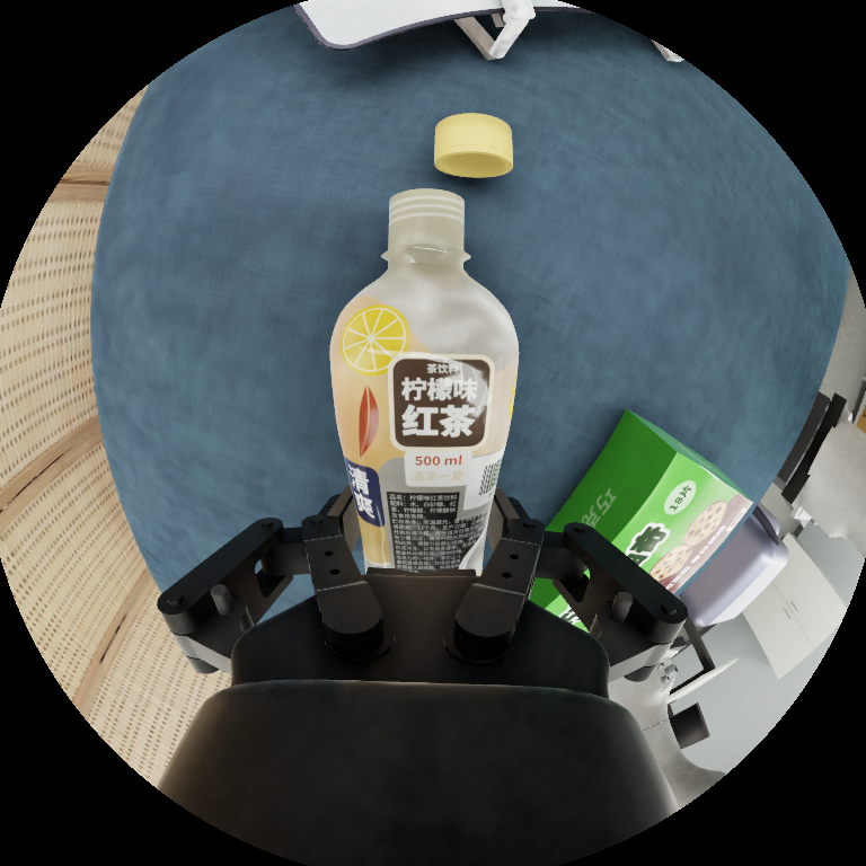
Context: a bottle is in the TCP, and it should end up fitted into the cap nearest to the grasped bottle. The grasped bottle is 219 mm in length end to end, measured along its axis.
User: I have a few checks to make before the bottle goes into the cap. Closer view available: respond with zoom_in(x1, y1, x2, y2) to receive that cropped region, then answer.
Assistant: zoom_in(140, 0, 630, 490)
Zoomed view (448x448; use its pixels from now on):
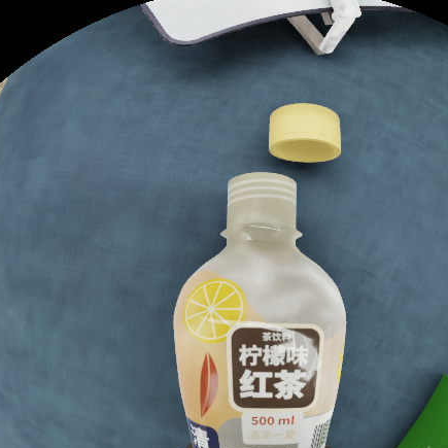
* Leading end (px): (262, 184)
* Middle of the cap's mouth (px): (304, 151)
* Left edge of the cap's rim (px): (273, 150)
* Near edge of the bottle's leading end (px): (259, 172)
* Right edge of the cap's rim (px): (335, 154)
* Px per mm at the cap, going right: 2.3
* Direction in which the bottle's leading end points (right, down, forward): [0.02, -0.93, -0.37]
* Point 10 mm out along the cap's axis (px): (304, 171)
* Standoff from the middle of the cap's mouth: 20.8 mm
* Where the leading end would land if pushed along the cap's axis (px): (262, 138)
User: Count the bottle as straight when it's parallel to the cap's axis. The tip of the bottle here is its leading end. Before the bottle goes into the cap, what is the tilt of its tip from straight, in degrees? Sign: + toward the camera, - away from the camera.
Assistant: -5°
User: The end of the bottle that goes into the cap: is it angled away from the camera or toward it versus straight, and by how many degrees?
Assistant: Away from the camera, 5°
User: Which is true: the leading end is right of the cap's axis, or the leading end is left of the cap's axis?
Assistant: Left
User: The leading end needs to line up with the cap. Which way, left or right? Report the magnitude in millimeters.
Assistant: Right, 16.9 mm
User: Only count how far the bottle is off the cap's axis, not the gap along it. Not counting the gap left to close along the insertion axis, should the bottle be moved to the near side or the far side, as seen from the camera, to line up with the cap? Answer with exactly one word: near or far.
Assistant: far
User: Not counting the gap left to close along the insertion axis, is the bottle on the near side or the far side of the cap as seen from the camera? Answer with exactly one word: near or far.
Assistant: near
